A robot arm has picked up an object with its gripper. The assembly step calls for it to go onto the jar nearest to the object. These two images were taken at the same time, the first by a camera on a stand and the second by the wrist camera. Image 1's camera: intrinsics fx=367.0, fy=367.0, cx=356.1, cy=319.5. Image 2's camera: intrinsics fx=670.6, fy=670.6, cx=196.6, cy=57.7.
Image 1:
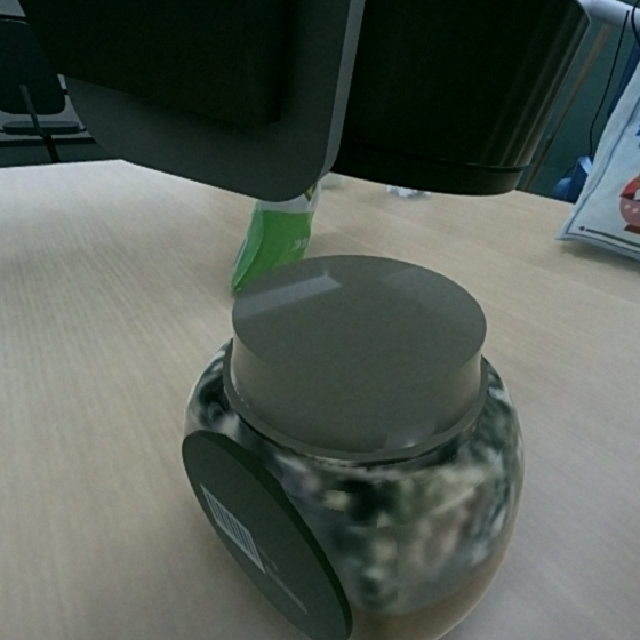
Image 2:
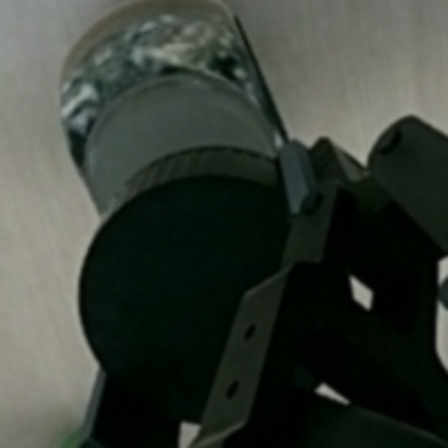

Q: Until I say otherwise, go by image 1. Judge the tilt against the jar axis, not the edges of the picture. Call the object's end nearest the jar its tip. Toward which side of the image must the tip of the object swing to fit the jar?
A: Right
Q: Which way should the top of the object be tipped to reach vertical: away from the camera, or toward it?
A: away
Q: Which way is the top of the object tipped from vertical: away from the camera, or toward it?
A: toward
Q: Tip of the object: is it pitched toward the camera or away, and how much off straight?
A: Away, 2.7°
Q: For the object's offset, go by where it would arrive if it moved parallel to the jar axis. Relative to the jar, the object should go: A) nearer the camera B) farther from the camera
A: B
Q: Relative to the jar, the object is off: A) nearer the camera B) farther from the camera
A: A
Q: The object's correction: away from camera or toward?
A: Away from the camera.
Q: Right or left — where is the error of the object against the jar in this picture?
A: Left
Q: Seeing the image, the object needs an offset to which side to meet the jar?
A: The right
